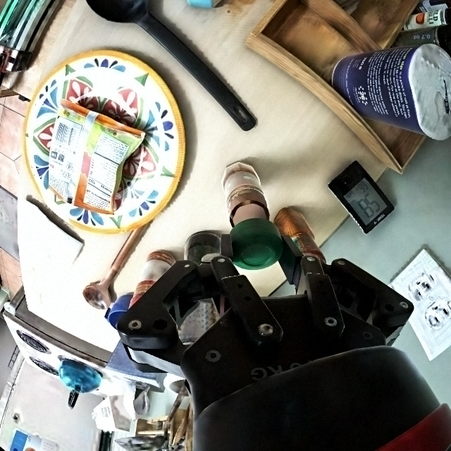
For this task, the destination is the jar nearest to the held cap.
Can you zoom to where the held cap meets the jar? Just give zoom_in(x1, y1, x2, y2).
zoom_in(210, 170, 310, 270)
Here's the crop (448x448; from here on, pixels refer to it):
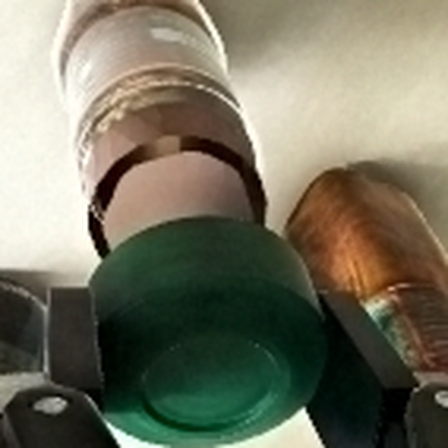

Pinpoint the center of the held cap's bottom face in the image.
[197, 305]

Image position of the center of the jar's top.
[178, 219]

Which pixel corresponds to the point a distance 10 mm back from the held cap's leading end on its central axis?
[204, 346]

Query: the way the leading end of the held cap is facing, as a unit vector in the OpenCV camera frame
[-0.02, -0.65, 0.76]

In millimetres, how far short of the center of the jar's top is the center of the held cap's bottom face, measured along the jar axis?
26.2 mm

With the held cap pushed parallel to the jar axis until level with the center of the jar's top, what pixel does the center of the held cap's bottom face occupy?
[178, 228]

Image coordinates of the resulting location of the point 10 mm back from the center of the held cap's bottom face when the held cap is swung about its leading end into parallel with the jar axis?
[205, 339]

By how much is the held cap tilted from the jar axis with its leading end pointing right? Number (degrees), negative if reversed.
3

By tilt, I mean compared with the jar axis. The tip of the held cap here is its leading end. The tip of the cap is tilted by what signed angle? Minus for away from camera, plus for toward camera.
+8°

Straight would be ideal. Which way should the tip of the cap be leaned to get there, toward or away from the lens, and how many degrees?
Away from the lens, 8°
